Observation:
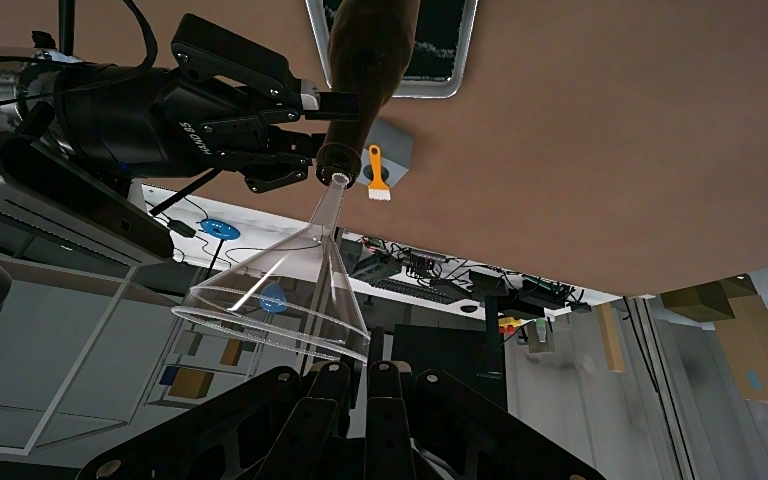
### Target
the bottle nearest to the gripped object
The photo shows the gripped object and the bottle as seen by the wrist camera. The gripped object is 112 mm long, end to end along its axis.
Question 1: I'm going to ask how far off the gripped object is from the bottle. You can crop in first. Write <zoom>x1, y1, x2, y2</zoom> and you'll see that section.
<zoom>290, 140, 390, 240</zoom>
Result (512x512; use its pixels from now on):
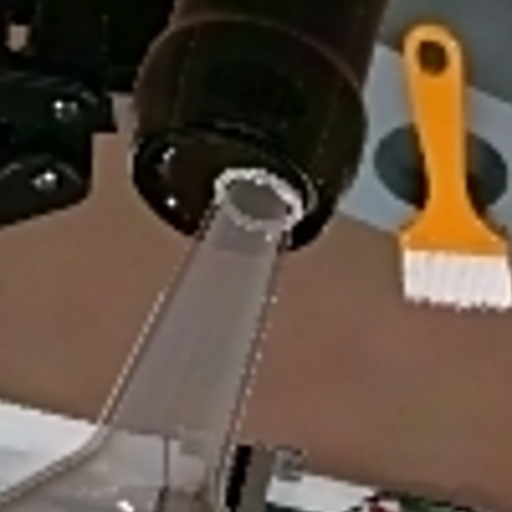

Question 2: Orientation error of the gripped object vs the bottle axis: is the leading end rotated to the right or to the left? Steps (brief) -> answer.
Leading end at x=259, y=196
30 mm back along its center line: x=190, y=374
If it were straight, that would be at x=210, y=381
The difference has a component of 21.0 px to the left
At about 8.04 px/mm, that's 21.0 / 8.04 = 2.6 mm
Its rear end leans asin(2.6 / 30) = 5° that way, so its leading end points to the right
Final answer: right

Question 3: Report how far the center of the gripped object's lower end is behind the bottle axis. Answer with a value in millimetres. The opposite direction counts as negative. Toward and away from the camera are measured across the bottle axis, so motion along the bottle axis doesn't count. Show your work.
Leading end at x=259, y=196, bottle at x=230, y=193
Gap along the axis ≈ 1.7 mm
Pushed straight in, it lands at x=262, y=187
Its miss has a component of 15.6 px toward the viewer
Scale that way ≈ 4.41 px/mm
Offset = 15.6 / 4.41 = 3.5 mm
Final answer: -3.5

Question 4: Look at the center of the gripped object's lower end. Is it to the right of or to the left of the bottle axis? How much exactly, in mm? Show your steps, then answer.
Leading end at x=259, y=196, bottle at x=230, y=193
Gap along the axis ≈ 1.7 mm
Pushed straight in, it lands at x=262, y=187
Its miss has a component of 28.8 px to the right
Scale that way ≈ 7.41 px/mm
Offset = 28.8 / 7.41 = 3.9 mm
Final answer: 3.9 mm right
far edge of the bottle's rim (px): x=220, y=234
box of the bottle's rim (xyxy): [158, 143, 302, 238]
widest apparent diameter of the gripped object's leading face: 93 px
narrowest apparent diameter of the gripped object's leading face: 55 px
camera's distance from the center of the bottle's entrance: 20.5 cm
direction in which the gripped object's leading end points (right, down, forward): [0.22, -0.86, 0.46]
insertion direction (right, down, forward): [0.14, -0.88, 0.45]
